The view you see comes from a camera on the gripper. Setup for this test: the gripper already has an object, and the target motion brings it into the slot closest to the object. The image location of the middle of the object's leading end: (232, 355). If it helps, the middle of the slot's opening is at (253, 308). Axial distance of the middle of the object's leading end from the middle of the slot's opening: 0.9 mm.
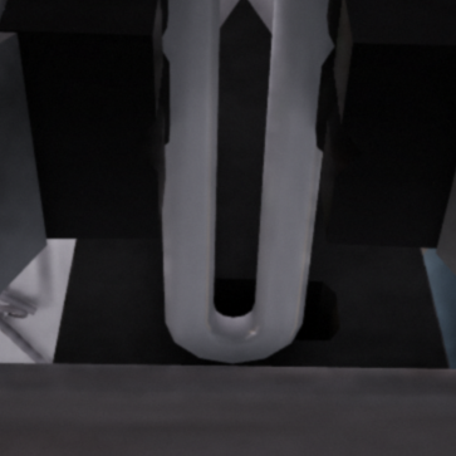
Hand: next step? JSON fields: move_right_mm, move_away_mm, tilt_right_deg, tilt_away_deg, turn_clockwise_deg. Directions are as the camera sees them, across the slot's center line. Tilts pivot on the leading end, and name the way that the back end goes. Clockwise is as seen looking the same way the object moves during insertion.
{"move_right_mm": 1.9, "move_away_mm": 8.2, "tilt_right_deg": 1, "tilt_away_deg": 4, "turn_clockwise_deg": 0}
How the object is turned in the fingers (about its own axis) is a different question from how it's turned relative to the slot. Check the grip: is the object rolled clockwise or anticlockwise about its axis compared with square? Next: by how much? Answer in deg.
Anticlockwise, 1°
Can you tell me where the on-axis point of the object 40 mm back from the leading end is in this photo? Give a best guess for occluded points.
(245, 46)
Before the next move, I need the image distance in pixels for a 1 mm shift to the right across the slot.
8.6
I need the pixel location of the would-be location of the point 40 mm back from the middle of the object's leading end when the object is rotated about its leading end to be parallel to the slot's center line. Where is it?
(260, 30)
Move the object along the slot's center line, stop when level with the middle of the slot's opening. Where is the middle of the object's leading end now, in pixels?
(231, 360)
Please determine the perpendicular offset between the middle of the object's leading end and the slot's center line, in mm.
8.4 mm
